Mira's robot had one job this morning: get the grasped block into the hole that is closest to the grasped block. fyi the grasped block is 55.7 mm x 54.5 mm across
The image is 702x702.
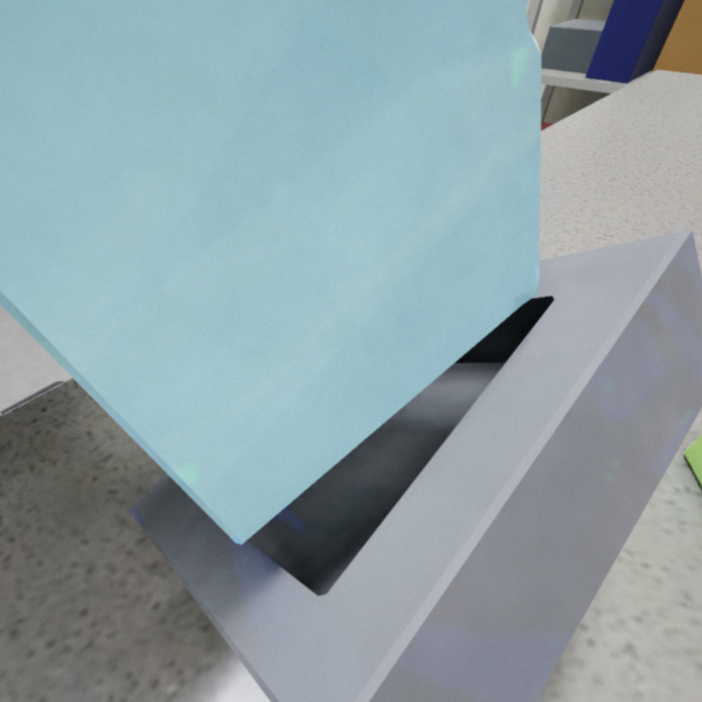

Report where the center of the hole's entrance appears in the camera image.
(330, 409)
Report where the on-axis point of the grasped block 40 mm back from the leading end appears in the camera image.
(162, 77)
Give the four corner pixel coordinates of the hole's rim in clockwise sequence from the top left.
(333, 324), (558, 295), (322, 599), (176, 485)
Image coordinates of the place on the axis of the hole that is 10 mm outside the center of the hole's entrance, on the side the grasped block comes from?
(301, 370)
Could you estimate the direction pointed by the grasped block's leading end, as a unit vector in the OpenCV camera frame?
[0.37, 0.63, 0.69]
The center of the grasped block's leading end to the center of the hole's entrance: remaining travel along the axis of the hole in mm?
16.3 mm
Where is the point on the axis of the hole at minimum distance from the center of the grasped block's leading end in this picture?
(282, 344)
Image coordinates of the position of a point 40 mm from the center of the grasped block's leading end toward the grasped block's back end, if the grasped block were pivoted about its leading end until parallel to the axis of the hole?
(124, 113)
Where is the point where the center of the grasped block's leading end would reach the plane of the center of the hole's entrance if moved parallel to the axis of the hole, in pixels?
(339, 409)
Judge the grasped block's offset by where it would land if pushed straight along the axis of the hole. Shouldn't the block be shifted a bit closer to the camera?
No
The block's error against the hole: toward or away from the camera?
Toward
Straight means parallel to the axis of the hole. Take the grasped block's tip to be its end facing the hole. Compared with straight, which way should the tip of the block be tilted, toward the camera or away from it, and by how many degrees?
Toward the camera, 17°
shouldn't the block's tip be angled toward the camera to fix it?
yes
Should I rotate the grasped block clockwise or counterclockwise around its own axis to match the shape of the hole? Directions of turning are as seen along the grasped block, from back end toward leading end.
counterclockwise
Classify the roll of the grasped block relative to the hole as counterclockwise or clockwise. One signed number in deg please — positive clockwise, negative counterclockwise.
11
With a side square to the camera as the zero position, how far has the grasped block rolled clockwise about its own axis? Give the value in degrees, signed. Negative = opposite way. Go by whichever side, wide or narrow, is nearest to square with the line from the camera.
-20
